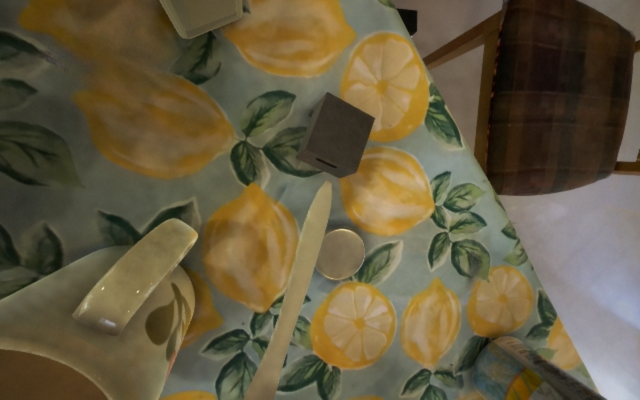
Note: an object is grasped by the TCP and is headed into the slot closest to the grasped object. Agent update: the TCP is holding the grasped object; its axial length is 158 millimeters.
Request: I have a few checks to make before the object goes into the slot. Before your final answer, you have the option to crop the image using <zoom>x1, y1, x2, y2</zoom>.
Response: <zoom>260, 130, 380, 250</zoom>
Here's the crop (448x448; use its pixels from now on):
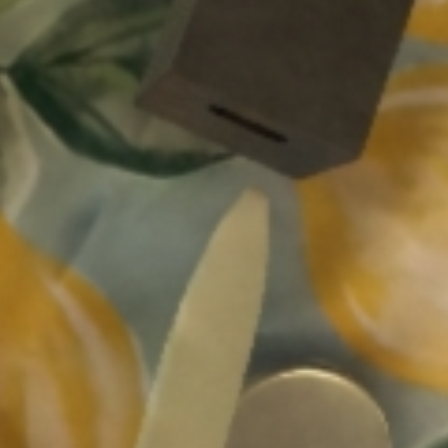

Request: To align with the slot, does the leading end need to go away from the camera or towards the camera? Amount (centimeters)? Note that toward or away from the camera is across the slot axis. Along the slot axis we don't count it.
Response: Towards, 0.36 cm

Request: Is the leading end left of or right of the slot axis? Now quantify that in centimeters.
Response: Right, 0.45 cm

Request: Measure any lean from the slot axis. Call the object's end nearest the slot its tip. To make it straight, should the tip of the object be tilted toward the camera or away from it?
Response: The tip should be tilted 9° toward the camera.

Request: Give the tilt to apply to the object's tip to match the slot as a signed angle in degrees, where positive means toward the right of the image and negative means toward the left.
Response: +3°
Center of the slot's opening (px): (247, 124)
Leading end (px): (257, 187)
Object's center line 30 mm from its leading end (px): (201, 373)
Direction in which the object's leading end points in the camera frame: [0.28, -0.91, 0.31]
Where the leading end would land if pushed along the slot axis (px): (273, 141)
